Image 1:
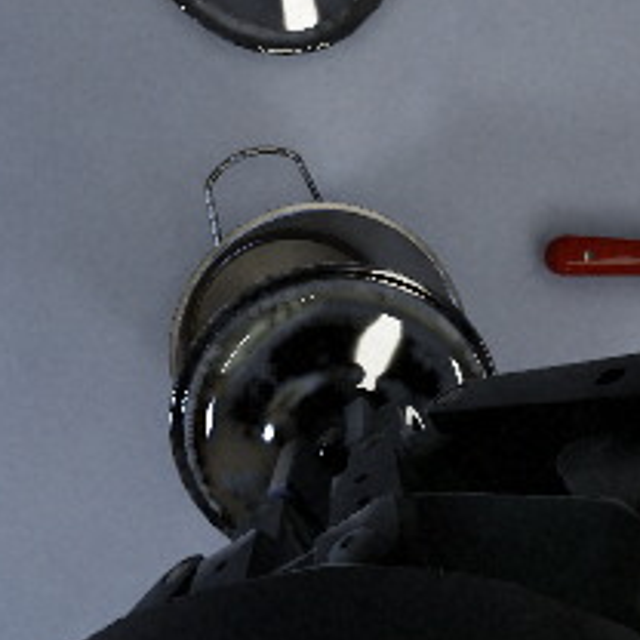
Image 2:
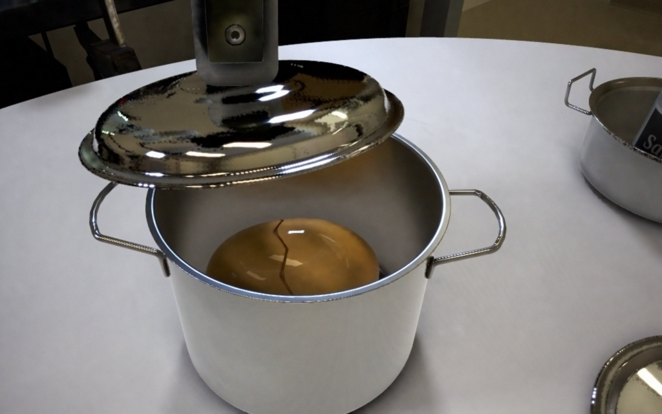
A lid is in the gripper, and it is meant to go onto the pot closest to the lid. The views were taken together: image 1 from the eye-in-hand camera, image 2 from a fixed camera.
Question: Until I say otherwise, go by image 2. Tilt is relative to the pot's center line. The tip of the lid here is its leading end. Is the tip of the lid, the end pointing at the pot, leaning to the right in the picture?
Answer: Yes

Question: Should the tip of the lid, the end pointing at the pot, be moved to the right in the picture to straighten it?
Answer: No

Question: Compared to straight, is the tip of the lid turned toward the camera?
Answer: Yes

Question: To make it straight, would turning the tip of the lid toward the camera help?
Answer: No

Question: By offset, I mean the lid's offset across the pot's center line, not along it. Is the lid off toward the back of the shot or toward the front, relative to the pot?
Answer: Toward the back

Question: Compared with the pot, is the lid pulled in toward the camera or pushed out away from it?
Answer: Pushed out

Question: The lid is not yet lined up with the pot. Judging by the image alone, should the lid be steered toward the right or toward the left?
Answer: Toward the right

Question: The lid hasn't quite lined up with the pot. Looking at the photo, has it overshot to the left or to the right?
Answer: It has overshot to the left.

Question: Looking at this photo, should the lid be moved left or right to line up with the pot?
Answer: It should be moved right.
